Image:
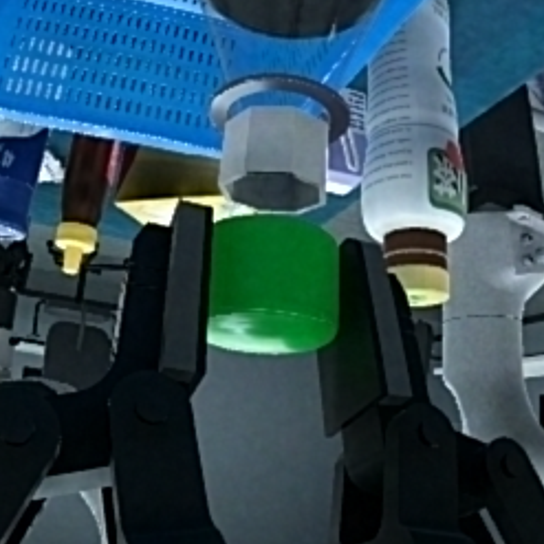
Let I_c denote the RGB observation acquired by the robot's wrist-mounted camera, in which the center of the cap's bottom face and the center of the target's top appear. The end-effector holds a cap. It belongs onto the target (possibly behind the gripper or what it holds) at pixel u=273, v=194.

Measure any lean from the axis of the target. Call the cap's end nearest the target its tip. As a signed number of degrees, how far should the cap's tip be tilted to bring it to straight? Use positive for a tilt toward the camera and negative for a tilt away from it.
+9°
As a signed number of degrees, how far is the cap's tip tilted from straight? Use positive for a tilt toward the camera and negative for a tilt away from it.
-9°
